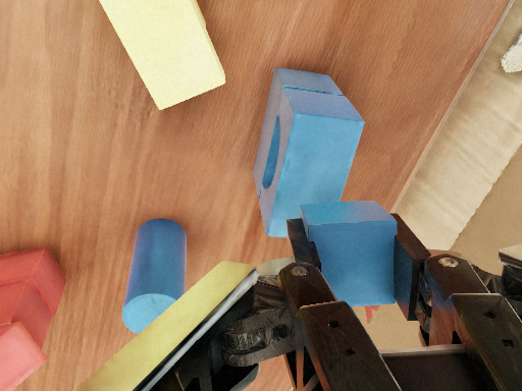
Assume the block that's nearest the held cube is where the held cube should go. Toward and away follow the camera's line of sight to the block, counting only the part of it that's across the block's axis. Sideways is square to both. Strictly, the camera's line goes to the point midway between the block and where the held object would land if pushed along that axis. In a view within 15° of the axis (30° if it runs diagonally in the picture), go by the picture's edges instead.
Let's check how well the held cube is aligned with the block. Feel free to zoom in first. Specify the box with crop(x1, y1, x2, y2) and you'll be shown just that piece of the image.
crop(202, 60, 522, 380)
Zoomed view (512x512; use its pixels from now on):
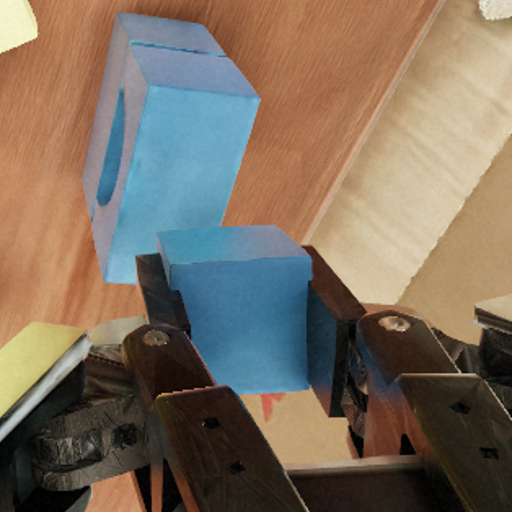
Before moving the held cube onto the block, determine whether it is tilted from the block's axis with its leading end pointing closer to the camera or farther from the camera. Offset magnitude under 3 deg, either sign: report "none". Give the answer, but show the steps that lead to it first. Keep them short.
If it were straight, the held cube would be seen about 41° from end-on
It's seen about 21° from end-on
Its back end leans 41 - 21 = 20° closer to the camera, so its leading end points farther from the camera
=> farther
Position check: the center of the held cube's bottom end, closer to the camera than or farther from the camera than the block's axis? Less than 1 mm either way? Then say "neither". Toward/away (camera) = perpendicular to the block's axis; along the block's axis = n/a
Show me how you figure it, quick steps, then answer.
Leading end at [216, 285], block at [177, 197]
Gap along the axis ≈ 25.7 mm
Pushed straight on, it lands at [192, 227]
Its miss has a component of 34.2 px farther from the camera
Scale that way ≈ 3.06 px/mm
Offset = 34.2 / 3.06 = 11.2 mm
=> farther
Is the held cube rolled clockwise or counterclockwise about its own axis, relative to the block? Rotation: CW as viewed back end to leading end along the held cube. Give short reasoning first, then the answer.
Across its leading end, its midline runs from [157, 289] to [276, 282]
Matched to the block, that would run from [158, 277] to [274, 294]
So it's rolled about 12° counterclockwise
=> counterclockwise
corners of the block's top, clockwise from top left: [148, 83], [263, 98], [200, 291], [101, 283]
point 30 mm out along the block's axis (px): [205, 263]
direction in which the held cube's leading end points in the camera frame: [-0.02, -0.22, 0.98]
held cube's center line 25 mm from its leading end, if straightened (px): [247, 357]
